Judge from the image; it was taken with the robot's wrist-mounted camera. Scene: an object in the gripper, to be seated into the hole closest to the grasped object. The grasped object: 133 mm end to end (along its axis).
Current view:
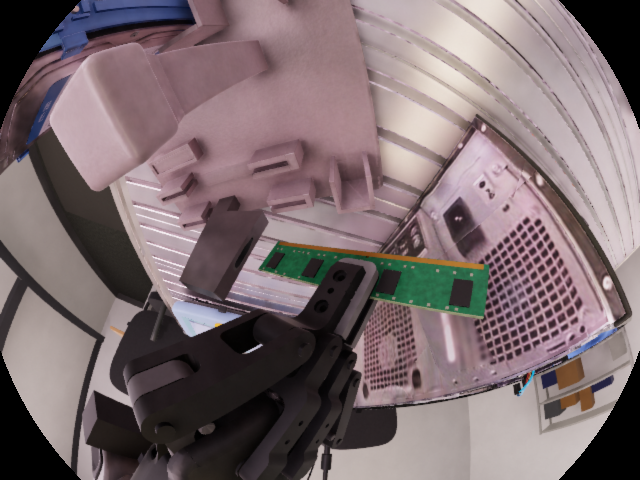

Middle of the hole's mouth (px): (244, 252)
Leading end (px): (268, 255)
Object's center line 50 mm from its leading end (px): (326, 266)
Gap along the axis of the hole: 20.9 mm
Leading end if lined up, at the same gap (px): (266, 255)
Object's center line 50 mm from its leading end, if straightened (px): (336, 263)
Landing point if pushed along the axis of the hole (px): (246, 252)
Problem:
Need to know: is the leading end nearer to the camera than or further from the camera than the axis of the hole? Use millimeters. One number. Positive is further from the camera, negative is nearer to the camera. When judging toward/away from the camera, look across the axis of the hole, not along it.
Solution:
2.3
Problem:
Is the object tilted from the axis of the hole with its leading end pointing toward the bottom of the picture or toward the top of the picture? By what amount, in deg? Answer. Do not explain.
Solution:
Up, 3°
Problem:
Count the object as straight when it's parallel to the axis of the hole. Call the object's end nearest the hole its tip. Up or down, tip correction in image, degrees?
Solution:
Down 3°
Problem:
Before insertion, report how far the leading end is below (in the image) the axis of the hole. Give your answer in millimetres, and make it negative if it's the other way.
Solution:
0.1
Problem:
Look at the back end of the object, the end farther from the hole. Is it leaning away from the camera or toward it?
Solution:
Toward it
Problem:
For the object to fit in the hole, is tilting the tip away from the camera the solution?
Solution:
No
